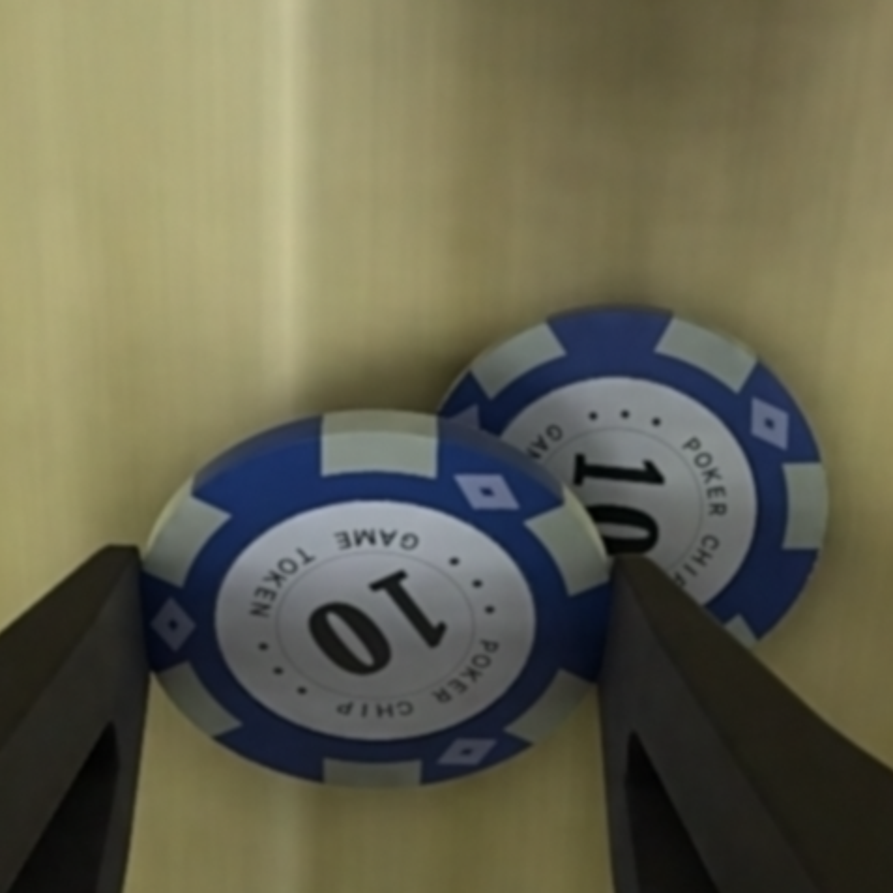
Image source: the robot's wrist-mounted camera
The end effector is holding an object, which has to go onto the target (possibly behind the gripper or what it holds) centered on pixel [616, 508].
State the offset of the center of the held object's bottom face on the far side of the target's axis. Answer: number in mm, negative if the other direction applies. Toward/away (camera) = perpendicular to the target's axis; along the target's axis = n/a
5.4
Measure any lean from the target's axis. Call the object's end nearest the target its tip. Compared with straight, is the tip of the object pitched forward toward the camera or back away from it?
The tip is pitched forward toward the camera.
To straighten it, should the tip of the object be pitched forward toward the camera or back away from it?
The tip should be pitched back away from the camera.
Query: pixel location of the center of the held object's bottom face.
(376, 602)
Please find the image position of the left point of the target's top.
(419, 451)
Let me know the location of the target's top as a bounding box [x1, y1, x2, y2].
[415, 310, 827, 688]
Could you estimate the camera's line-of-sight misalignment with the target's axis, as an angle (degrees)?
23 degrees
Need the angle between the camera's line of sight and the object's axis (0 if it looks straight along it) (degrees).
42 degrees
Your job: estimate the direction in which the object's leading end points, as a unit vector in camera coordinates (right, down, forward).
[0.00, -0.56, 0.83]
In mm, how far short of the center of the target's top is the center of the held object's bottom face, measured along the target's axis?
22.5 mm
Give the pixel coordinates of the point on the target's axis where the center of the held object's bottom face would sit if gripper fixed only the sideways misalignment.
(605, 611)
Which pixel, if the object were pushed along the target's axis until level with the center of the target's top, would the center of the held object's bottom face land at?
(421, 503)
